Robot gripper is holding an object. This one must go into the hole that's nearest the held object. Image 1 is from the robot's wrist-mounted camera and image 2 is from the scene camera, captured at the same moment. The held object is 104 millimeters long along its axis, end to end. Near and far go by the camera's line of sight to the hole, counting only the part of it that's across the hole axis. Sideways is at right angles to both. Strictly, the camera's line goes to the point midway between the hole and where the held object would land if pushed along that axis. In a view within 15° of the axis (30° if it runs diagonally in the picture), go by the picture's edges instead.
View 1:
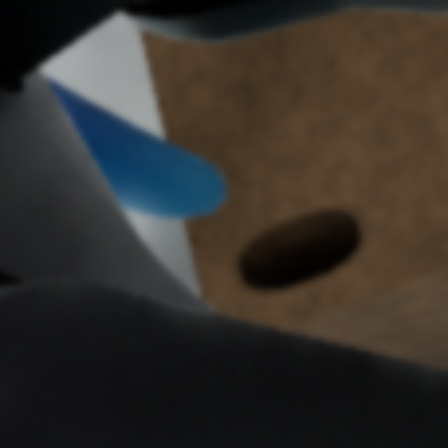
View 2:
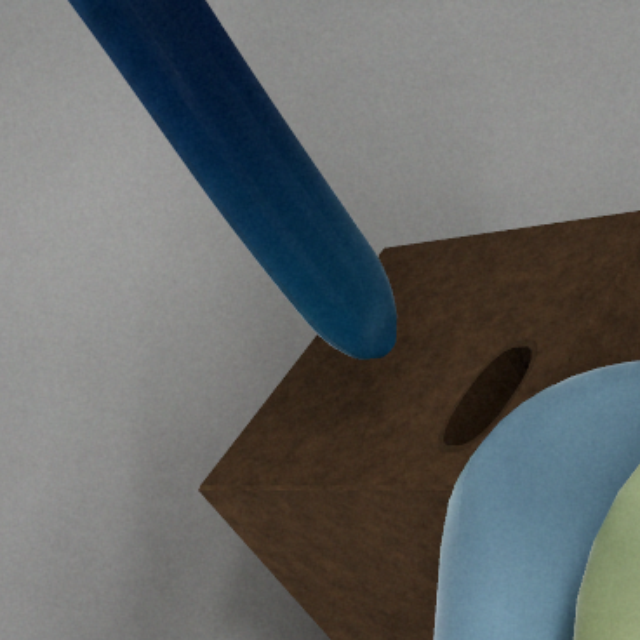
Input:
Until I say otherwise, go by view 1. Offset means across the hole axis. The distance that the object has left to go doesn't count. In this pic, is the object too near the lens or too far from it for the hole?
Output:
Too far
